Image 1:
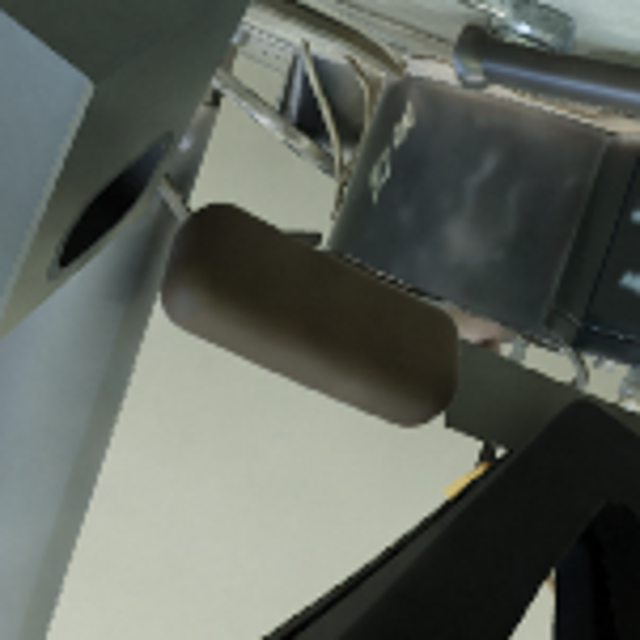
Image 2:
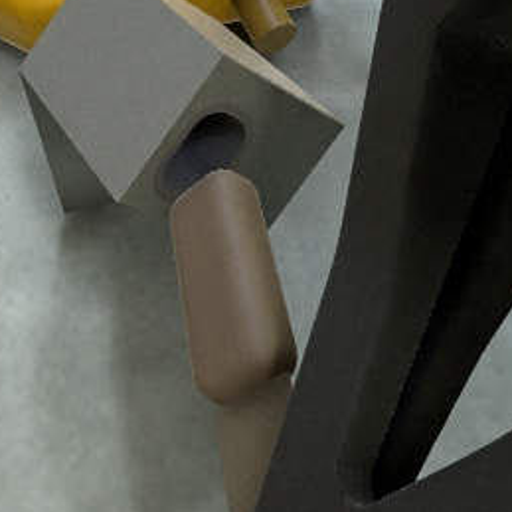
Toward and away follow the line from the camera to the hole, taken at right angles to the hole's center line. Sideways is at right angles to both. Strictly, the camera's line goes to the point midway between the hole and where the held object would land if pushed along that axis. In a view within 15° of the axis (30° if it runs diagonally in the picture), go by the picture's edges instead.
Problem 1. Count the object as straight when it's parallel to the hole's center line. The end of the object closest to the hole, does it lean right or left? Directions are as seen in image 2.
It leans right.

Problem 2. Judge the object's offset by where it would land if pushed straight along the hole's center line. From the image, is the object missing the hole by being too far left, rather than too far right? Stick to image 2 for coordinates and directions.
Yes
